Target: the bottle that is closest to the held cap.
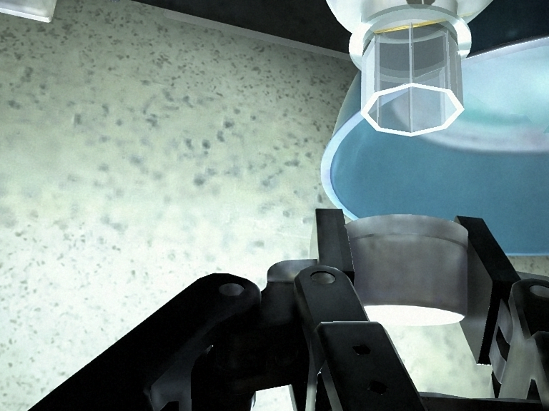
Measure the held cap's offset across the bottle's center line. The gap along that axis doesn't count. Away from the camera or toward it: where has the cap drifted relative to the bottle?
Away from it
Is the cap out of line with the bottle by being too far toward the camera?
No
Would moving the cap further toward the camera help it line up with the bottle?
Yes
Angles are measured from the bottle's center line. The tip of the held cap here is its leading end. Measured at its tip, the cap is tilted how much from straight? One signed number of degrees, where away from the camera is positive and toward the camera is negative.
-7°
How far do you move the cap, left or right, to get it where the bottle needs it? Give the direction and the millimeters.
3 mm right
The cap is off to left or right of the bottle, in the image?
Left
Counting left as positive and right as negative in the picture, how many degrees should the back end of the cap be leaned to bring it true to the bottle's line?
-2°
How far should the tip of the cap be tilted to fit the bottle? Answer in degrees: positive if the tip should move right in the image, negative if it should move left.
-2°
